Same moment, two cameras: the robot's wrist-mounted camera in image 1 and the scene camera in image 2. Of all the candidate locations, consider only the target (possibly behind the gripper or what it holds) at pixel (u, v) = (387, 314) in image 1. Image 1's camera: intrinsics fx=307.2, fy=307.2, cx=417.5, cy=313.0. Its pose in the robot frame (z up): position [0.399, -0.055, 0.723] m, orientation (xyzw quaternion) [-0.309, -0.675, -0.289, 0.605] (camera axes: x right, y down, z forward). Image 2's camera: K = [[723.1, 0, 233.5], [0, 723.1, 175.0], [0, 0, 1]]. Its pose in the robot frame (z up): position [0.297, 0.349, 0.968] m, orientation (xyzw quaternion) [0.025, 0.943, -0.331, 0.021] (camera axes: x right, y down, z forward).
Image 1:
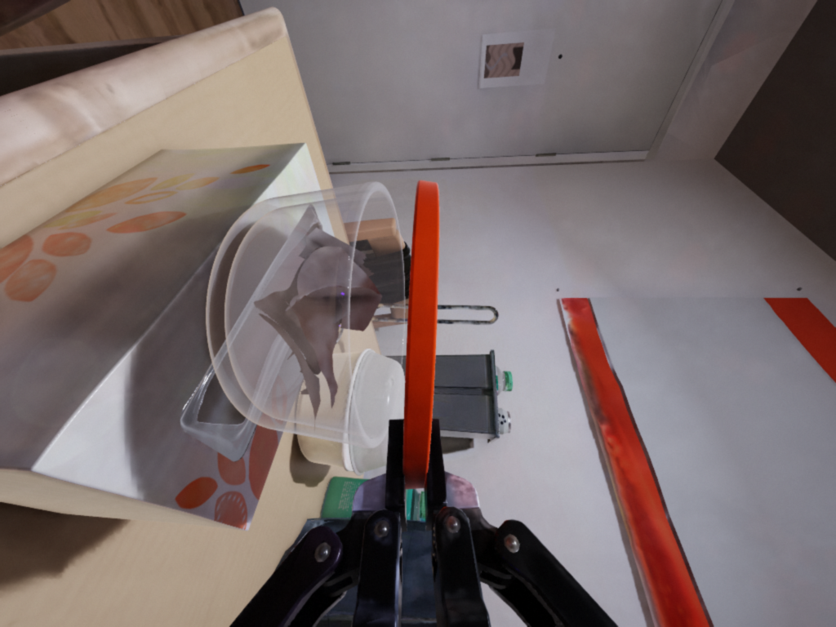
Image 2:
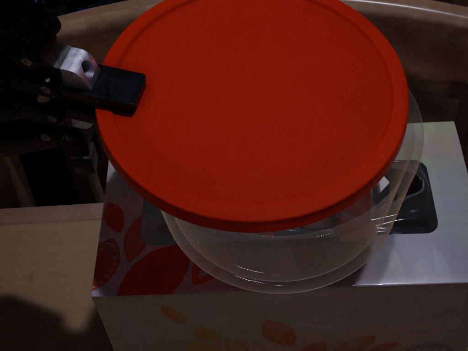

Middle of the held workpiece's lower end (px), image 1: (412,330)
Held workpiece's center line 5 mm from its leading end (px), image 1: (421,330)
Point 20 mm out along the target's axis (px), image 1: (420,315)
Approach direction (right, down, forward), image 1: [-0.99, -0.02, 0.10]
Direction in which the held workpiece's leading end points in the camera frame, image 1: [-1.00, -0.04, 0.01]
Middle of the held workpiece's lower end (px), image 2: (251,98)
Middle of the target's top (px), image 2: (278,122)
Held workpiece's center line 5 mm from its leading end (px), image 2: (251,91)
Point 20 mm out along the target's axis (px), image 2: (277,96)
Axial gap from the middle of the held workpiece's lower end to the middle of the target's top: 1.69 cm
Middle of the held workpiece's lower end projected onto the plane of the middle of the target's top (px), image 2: (252,120)
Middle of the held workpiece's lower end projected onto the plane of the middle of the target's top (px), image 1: (383,329)
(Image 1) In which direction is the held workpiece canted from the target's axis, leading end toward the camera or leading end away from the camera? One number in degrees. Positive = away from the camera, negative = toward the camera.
-5
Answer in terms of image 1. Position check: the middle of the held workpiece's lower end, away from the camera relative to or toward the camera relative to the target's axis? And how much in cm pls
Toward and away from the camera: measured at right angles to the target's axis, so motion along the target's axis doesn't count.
1.06 cm toward
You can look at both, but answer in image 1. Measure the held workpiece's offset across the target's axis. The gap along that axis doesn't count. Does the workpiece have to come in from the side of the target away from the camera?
No
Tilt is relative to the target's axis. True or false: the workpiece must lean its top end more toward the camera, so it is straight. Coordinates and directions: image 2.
False
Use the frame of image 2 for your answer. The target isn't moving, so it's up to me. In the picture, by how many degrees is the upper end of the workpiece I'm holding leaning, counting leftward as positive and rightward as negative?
-2°
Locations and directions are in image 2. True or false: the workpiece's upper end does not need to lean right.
true
